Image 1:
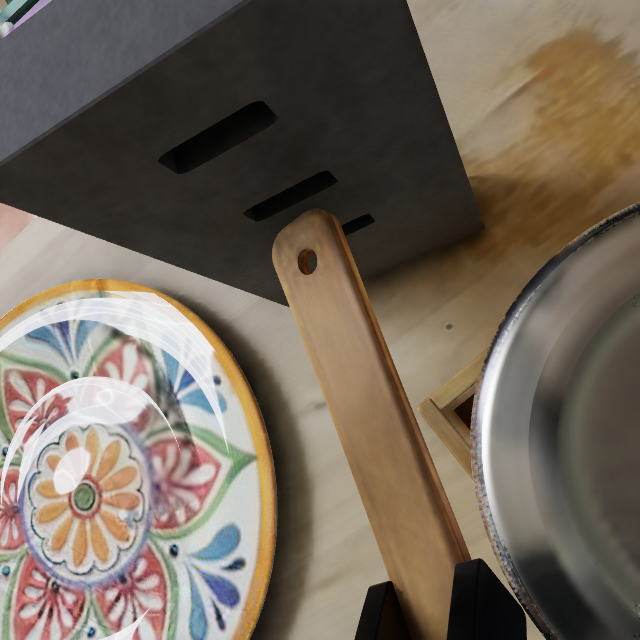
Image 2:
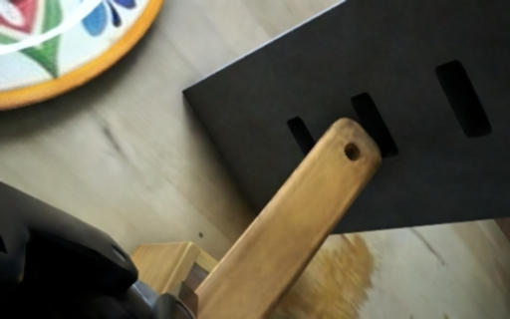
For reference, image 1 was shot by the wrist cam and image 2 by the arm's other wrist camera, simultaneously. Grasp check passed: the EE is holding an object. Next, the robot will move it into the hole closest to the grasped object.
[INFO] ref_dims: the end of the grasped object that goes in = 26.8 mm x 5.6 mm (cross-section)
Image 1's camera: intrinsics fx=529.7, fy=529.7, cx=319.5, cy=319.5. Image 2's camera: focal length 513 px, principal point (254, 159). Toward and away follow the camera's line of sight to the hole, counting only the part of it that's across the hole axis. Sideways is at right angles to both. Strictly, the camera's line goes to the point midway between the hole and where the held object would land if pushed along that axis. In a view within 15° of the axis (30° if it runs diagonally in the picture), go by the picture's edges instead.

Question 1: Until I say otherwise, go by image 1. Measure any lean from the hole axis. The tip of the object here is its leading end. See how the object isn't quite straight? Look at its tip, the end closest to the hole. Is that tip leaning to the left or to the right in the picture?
Left

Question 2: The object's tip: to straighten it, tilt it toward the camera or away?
Toward, by 2.8°.

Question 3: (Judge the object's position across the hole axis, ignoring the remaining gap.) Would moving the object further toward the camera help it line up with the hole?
Yes

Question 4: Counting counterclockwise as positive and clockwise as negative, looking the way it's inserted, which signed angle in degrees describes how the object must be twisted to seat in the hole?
-15.3°

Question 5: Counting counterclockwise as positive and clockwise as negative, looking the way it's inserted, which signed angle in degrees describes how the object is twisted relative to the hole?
15.3°

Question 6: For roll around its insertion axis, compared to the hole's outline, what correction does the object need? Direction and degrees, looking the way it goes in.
Clockwise 15.3°
